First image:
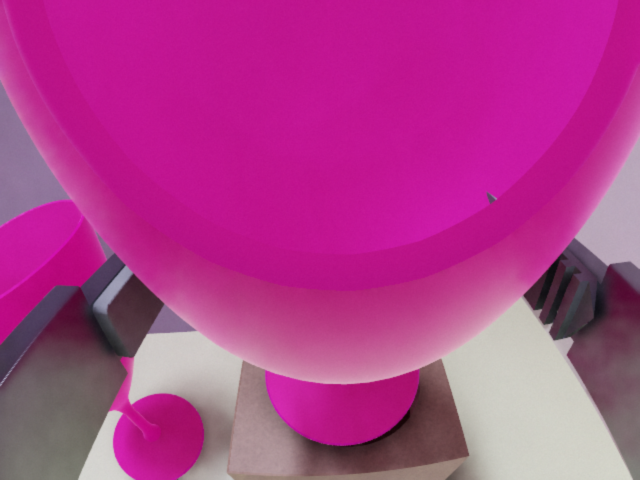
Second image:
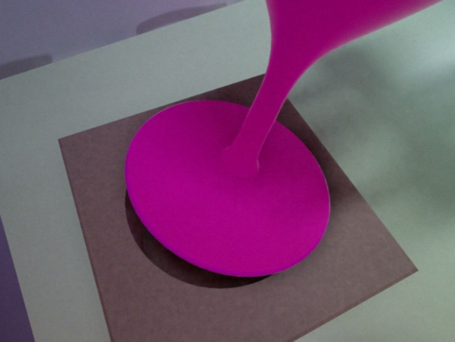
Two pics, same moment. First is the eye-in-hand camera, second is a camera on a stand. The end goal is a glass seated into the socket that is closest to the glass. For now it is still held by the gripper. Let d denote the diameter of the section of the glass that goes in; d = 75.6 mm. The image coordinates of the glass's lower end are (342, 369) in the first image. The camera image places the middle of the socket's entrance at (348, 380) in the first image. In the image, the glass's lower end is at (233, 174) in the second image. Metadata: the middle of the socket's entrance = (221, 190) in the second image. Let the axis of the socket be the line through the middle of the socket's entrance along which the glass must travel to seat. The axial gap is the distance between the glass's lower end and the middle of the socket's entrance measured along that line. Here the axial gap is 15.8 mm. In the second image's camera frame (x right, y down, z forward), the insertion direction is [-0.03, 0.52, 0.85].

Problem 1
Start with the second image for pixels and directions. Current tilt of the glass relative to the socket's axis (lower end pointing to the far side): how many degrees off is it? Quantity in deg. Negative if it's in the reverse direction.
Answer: -7
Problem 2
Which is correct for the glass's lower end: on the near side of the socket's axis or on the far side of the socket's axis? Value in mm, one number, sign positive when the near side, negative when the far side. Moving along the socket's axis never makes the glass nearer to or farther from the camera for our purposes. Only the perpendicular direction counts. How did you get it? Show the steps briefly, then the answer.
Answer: The second image: lower end at (233, 174), socket at (221, 190)
The first image: lower end at (342, 369), socket at (348, 380)
Let g be the gap along the axis, d the offset away from the second image's camera, and s the offset to the right in the second image
s ≈ 4.3 mm
In the second image it looks 6.0 mm out along the axis: 0.47 g + 0.88 d - 0.03 s = 6.0
In the first image it looks 5.3 mm out along the axis: 0.51 g - 0.35 d - 0.78 s = 5.3
Solving: g = 15.9 mm, d = -1.5 mm
Answer: 1.5
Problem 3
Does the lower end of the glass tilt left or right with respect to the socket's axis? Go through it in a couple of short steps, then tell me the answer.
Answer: Lower end at (233, 174)
50 mm back along its center line: (290, 57)
If it were straight, that would be at (243, 65)
The difference has a component of 48.3 px right
At about 4.12 px/mm, that's 48.3 / 4.12 = 11.7 mm
Its top leans asin(11.7 / 50) = 14° that way, so its lower end points left
Answer: left
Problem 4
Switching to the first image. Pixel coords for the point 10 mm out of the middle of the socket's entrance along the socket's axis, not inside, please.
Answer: (348, 370)
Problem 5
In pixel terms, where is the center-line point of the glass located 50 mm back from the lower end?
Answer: (342, 327)
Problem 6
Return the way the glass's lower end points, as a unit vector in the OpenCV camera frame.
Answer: [0.06, 0.65, 0.76]
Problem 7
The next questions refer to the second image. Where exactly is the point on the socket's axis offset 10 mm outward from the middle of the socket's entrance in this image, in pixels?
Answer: (221, 178)
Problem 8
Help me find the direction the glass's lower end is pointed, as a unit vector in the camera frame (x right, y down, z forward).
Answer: [-0.27, 0.59, 0.76]
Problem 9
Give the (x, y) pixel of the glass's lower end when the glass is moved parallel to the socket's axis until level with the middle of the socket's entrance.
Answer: (231, 194)
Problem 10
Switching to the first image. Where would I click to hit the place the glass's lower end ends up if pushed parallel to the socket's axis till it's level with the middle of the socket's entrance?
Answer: (342, 385)
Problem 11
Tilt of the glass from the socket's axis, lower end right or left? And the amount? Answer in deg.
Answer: left, 1°
